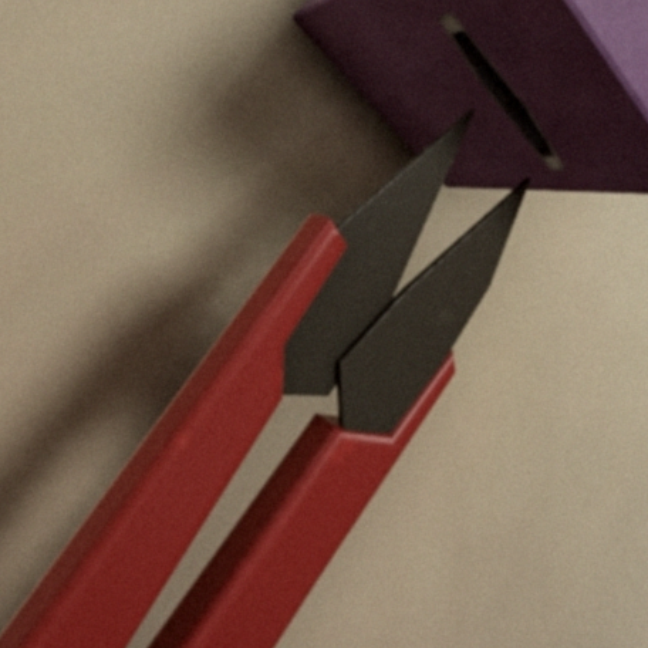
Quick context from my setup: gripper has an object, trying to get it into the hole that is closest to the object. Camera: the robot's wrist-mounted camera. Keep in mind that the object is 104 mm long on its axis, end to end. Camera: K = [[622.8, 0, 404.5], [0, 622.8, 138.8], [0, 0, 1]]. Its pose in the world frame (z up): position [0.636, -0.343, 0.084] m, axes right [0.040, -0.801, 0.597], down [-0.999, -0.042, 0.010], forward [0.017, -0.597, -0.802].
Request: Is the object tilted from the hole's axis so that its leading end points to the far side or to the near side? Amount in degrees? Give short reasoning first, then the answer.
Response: Leading end at (501, 144)
50 mm back along its center line: (221, 549)
If it were straight, that would be at (226, 552)
The difference has a component of 0.9 px to the near side
At about 2.66 px/mm, that's 0.9 / 2.66 = 0.3 mm
Its back end leans asin(0.3 / 50) = 0° that way
Final answer: 0°

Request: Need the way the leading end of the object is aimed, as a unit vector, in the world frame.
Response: [0.75, -0.67, 0.00]

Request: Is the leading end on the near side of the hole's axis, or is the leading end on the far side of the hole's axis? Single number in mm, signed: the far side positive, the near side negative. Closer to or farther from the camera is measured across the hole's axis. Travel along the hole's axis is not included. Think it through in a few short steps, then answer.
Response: Leading end at (501, 144), hole at (506, 97)
Gap along the axis ≈ 3.7 mm
Pushed straight in, it lands at (516, 122)
Its miss has a component of 15.0 px to the far side
Scale that way ≈ 4.33 px/mm
Offset = 15.0 / 4.33 = 3.5 mm
Final answer: 3.5

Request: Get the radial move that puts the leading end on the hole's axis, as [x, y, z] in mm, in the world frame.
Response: [2.8, 3.2, 1.2]

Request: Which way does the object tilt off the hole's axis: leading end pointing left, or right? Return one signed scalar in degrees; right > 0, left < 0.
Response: 1

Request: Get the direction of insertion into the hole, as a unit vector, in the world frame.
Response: [0.75, -0.66, 0.00]

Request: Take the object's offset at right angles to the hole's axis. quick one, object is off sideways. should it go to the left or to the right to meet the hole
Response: to the left

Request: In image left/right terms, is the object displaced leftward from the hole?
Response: No
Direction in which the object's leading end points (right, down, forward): [0.56, -0.72, 0.41]
